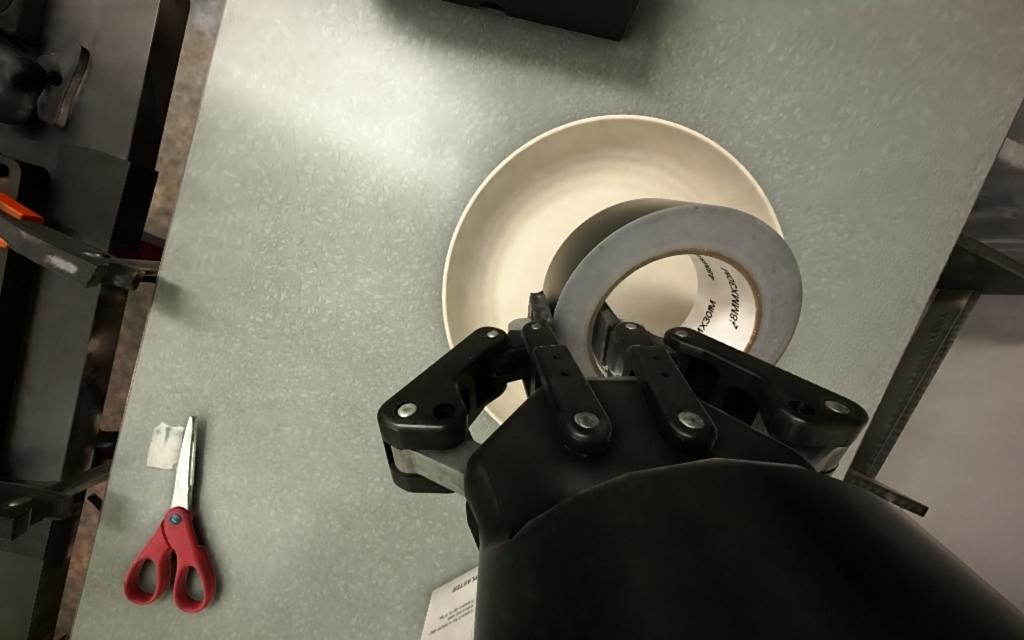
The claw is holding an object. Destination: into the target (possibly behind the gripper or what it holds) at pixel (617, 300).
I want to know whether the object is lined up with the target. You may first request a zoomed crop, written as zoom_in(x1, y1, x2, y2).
zoom_in(310, 40, 910, 640)
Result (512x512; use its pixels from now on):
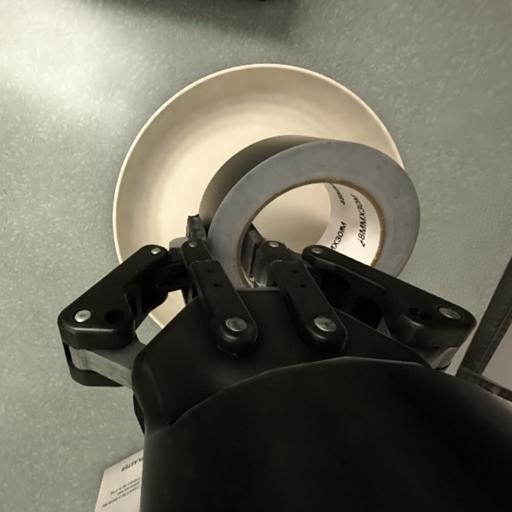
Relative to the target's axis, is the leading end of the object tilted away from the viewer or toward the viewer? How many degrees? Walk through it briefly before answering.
Leading end at [277, 219]
30 mm back along its center line: [293, 236]
If it were straight, that would be at [297, 221]
The difference has a component of 0.0 px toward the viewer
At about 1.57 px/mm, that's 0.0 / 1.57 = 0.0 mm
Its tail end leans asin(0.0 / 30) = 0° that way
=> 0°
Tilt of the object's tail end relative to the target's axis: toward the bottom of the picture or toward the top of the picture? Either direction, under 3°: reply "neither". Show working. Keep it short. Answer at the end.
Leading end at [277, 219]
30 mm back along its center line: [293, 236]
If it were straight, that would be at [297, 221]
The difference has a component of 15.2 px toward the bottom of the picture
At about 1.61 px/mm, that's 15.2 / 1.61 = 9.4 mm
Its tail end leans asin(9.4 / 30) = 18° that way, so its leading end points toward the top of the picture
=> down
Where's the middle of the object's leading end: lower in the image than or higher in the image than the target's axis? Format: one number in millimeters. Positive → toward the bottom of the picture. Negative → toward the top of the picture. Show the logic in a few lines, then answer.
Leading end at [277, 219], target at [262, 222]
Gap along the axis ≈ 28.1 mm
Pushed straight in, it lands at [263, 218]
Its miss has a component of 3.4 px toward the top of the picture
Scale that way ≈ 1.2 px/mm
Offset = 3.4 / 1.2 = 2.8 mm
=> -2.8
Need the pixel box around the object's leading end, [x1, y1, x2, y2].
[197, 135, 359, 286]
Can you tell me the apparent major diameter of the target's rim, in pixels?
296
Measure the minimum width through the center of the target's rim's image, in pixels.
284
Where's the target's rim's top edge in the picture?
[281, 68]
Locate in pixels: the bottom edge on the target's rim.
[245, 360]
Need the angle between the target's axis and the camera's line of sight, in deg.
20
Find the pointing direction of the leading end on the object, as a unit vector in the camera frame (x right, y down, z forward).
[0.00, -0.41, 0.91]
